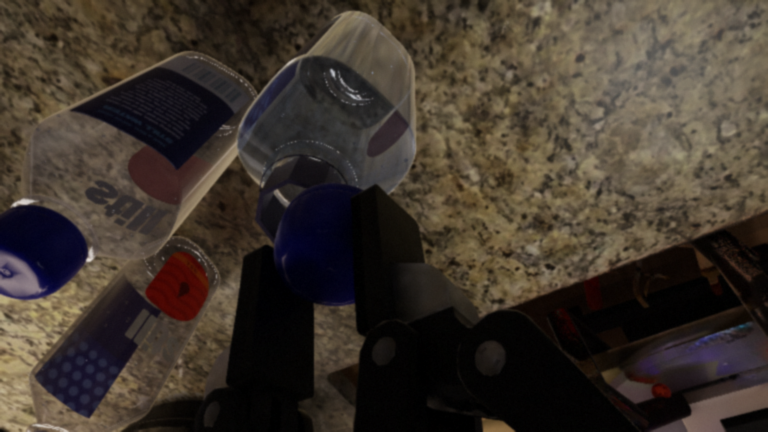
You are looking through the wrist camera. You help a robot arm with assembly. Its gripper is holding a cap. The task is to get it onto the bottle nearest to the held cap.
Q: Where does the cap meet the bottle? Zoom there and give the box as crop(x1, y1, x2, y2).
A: crop(230, 60, 500, 330)
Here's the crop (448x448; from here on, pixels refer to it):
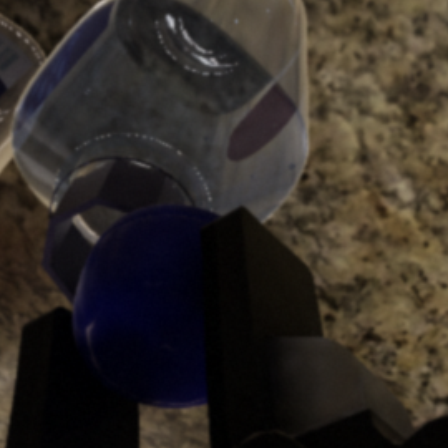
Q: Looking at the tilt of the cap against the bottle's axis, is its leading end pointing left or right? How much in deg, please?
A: Left, 2°
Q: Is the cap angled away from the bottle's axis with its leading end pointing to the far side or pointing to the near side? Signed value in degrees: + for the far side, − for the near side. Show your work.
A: If it were straight, the cap would be seen about 34° from end-on
It's seen about 39° from end-on
Its rear end leans 39 - 34 = 5° to the far side, so its leading end points to the near side
So: -5
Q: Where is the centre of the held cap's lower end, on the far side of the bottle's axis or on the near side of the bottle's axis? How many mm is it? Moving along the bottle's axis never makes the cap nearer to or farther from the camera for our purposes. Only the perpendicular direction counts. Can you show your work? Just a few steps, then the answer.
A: Leading end at (180, 273), bottle at (111, 261)
Gap along the axis ≈ 4.6 mm
Pushed straight on, it lands at (183, 259)
Its miss has a component of 24.8 px to the near side
Scale that way ≈ 4.52 px/mm
Offset = 24.8 / 4.52 = 5.5 mm
So: Near side, 5.5 mm
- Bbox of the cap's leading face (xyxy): [92, 199, 267, 337]
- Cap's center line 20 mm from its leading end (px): (164, 353)
